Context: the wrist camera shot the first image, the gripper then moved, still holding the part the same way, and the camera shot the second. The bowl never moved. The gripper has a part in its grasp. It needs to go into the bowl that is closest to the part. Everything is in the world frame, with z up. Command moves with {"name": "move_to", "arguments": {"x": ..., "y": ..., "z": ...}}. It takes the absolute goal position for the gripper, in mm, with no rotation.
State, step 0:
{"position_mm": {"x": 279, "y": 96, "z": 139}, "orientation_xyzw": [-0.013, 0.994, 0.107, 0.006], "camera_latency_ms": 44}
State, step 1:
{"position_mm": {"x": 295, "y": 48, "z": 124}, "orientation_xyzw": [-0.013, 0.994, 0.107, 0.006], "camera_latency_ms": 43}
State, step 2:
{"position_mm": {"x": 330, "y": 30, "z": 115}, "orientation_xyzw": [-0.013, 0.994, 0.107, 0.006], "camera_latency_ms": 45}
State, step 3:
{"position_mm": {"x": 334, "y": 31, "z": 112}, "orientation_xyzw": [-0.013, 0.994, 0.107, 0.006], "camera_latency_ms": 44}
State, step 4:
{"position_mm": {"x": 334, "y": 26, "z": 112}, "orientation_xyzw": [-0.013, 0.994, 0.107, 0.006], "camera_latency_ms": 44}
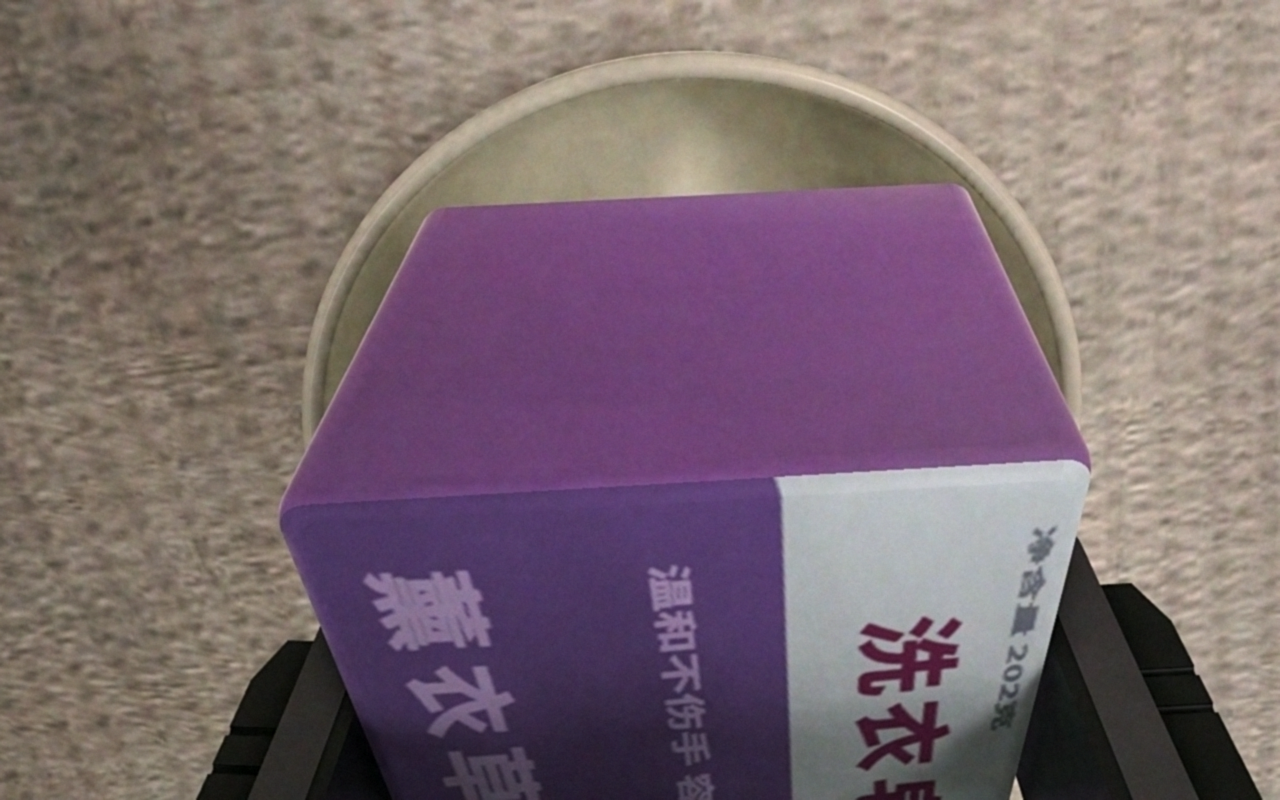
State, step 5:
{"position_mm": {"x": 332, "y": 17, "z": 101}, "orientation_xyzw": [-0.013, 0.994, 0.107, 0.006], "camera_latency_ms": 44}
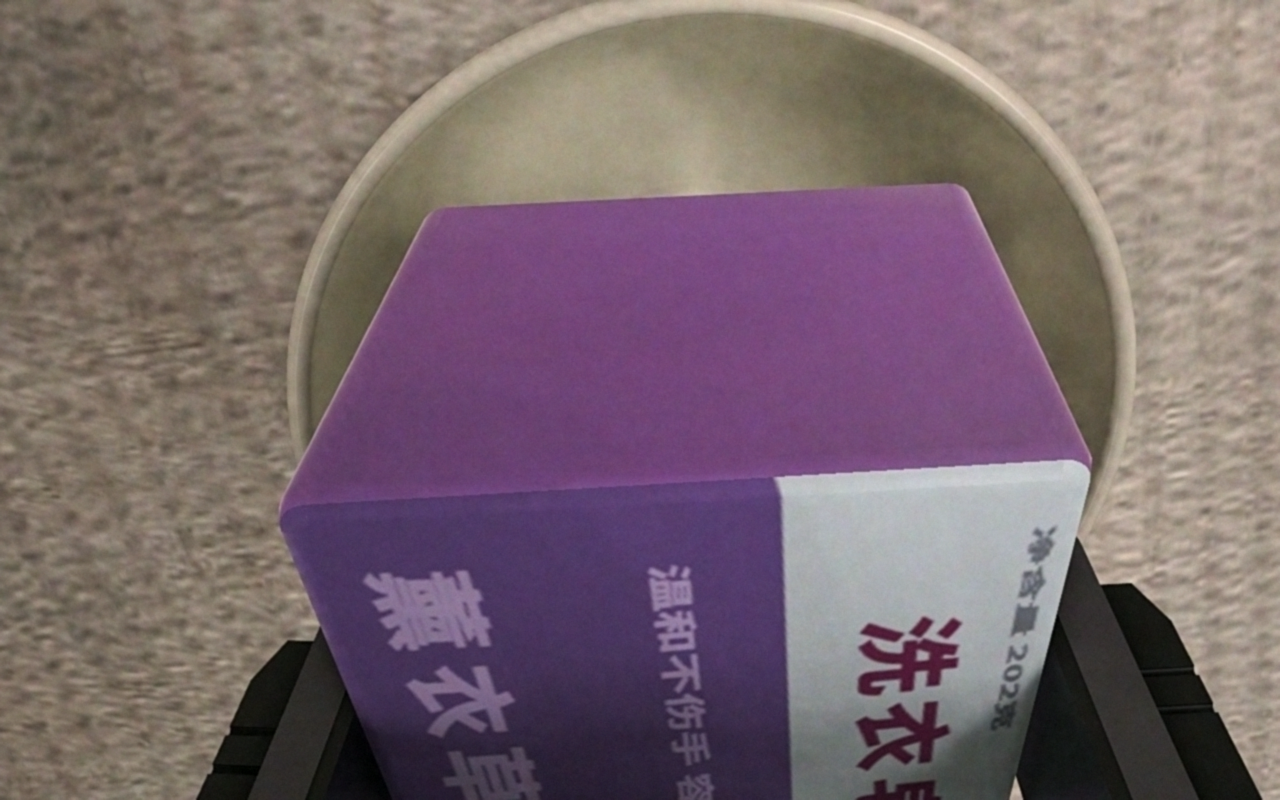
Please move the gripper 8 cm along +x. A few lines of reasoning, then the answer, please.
Now at {"x": 332, "y": 17, "z": 101}
Move by {"x": 80, "y": 0, "z": 0}
x: 332 + 80 = 412
y: 17 + 0 = 17
z: 101 + 0 = 101
So: {"name": "move_to", "arguments": {"x": 412, "y": 17, "z": 101}}
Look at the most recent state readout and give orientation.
[-0.013, 0.994, 0.107, 0.006]
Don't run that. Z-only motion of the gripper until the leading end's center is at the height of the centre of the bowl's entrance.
{"name": "move_to", "arguments": {"x": 332, "y": 17, "z": 86}}
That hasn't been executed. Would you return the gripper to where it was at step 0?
{"name": "move_to", "arguments": {"x": 279, "y": 96, "z": 139}}
